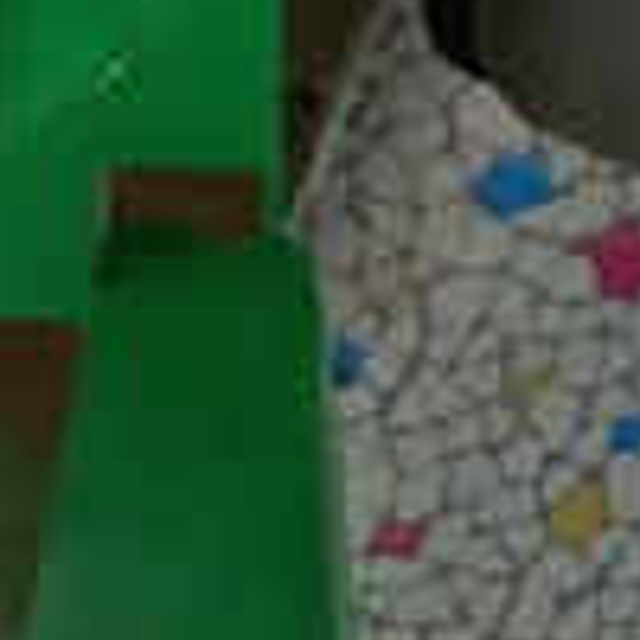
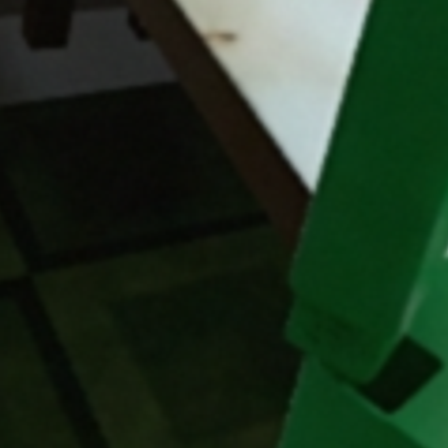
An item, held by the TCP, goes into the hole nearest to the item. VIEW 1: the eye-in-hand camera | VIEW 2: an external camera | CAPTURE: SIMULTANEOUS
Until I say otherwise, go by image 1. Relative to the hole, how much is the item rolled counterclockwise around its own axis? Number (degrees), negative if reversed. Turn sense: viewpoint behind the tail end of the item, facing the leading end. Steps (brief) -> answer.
Across its leading end, its midline runs from [139, 336] to [307, 311]
Matched to the hole, that would run from [138, 321] to [308, 326]
So it's rolled about 11° counterclockwise
=> 11
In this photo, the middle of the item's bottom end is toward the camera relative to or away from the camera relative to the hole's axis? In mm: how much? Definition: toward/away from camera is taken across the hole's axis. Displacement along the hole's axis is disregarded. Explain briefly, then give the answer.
Image 1: leading end at [223, 323], hole at [179, 252]
Image 2: leading end at [346, 333], hole at [379, 360]
Let g be the gap along the axis, d the offset away from image 1's camera, and s the offset to the right in image 1
s ≈ 4.5 mm
In image 1 it looks 6.2 mm out along the axis: 0.33 g + 0.94 d - 0.03 s = 6.2
In image 2 it looks 2.2 mm out along the axis: 0.73 g + 0.3 d - 0.62 s = 2.2
Solving: g = 4.8 mm, d = 5.1 mm
=> 5.1 mm away
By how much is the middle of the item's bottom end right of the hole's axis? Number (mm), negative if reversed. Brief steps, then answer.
Leading end at [223, 323], hole at [179, 252]
Gap along the axis ≈ 4.8 mm
Pushed straight in, it lands at [224, 305]
Its miss has a component of 48.0 px right
Scale that way ≈ 10.76 px/mm
Offset = 48.0 / 10.76 = 4.5 mm
=> 4.5
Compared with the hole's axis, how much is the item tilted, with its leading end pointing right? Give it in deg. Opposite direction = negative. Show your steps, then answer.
Leading end at [223, 323]
50 mm back along its center line: [213, 560]
If it were straight, that would be at [215, 564]
The difference has a component of 2.6 px left
At about 13.72 px/mm, that's 2.6 / 13.72 = 0.2 mm
Its tail end leans asin(0.2 / 50) = 0° that way
=> 0
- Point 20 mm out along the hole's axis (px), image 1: [172, 328]
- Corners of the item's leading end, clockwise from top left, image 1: [124, 257], [294, 231], [320, 389], [154, 414]
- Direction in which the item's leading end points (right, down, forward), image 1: [-0.03, -0.36, 0.93]
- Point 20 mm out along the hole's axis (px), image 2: [410, 266]
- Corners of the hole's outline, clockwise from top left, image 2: [311, 356], [370, 309], [446, 365], [389, 417]
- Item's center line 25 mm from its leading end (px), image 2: [385, 211]
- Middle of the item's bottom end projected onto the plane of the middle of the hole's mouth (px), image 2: [339, 355]
